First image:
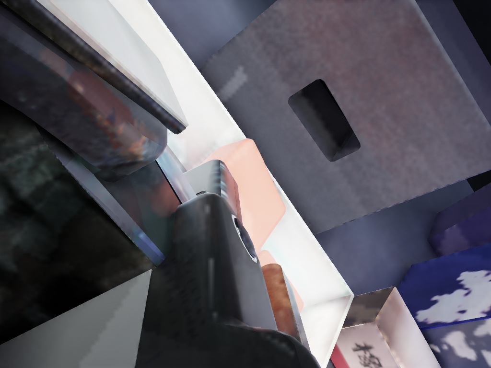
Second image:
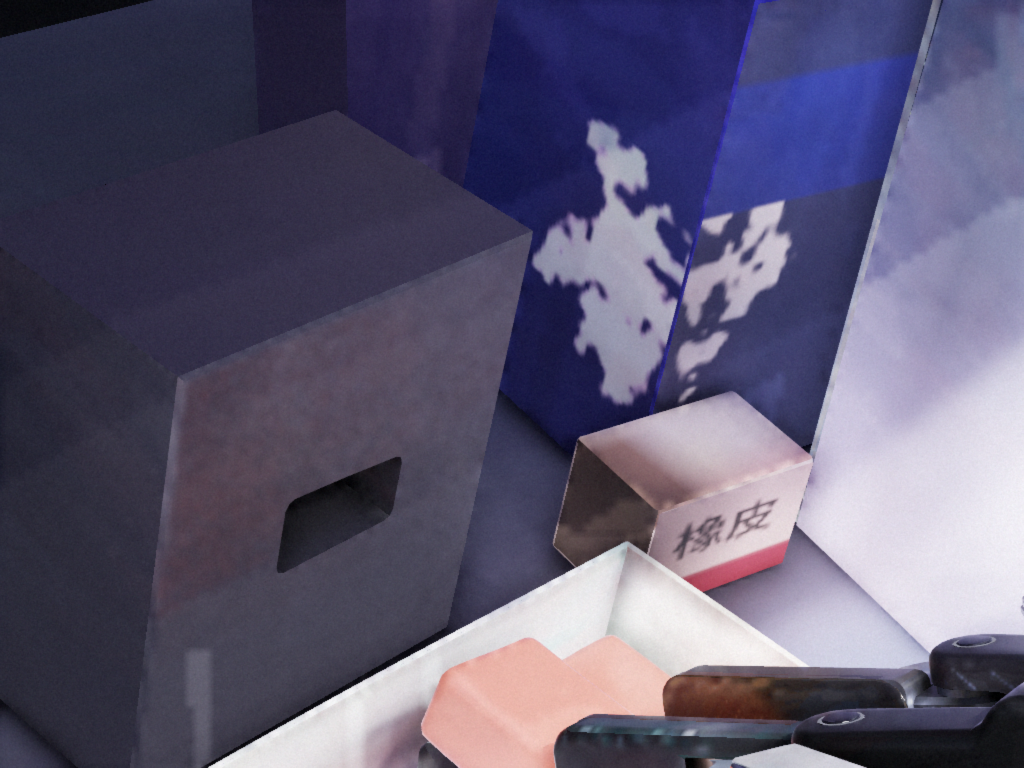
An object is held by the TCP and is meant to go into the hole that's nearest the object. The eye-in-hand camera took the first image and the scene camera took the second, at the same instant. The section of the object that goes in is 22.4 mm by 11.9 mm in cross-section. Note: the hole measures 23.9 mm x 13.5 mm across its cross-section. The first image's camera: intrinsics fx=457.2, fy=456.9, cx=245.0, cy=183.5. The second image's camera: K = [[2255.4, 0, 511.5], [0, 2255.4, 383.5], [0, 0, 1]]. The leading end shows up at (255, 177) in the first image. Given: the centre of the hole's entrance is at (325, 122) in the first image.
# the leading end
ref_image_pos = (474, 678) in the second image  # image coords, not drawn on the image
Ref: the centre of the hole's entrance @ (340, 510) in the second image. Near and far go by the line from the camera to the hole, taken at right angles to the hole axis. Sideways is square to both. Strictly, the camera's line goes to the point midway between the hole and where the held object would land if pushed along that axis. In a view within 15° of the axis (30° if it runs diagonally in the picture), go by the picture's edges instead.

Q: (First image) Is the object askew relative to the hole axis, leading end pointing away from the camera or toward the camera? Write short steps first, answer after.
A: Leading end at (255, 177)
10 mm back along its center line: (236, 199)
If it were straight, that would be at (237, 197)
The difference has a component of 2.3 px away from the camera
At about 3.06 px/mm, that's 2.3 / 3.06 = 0.8 mm
Its rear end leans asin(0.8 / 10) = 5° that way, so its leading end points toward the camera
Answer: toward

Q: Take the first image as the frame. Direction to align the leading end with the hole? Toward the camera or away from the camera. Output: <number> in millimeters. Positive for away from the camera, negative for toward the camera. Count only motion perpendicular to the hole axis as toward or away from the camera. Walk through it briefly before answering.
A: The first image: leading end at (255, 177), hole at (325, 122)
The second image: leading end at (474, 678), hole at (340, 510)
Let g be the gap along the axis, d the offset away from the first image's camera, and s the offset to the right in the first image
s ≈ -4.9 mm
In the first image it looks 21.4 mm out along the axis: 0.49 g + 0.87 d + 0.03 s = 21.4
In the second image it looks 28.8 mm out along the axis: 0.86 g + 0.45 d + 0.23 s = 28.8
Solving: g = 31.0 mm, d = 7.3 mm
Answer: -7.3

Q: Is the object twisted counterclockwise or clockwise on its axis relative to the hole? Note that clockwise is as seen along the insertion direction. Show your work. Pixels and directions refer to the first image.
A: Across its leading end, its midline runs from (234, 140) to (275, 212)
Matched to the hole, that would run from (229, 142) to (281, 210)
So it's rolled about 11° clockwise
Answer: clockwise
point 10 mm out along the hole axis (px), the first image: (314, 136)
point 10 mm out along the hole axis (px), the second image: (389, 546)
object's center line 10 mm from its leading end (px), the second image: (527, 720)
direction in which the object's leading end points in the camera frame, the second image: [-0.74, -0.52, 0.42]
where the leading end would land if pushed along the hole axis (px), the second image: (321, 562)
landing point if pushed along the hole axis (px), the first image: (298, 128)
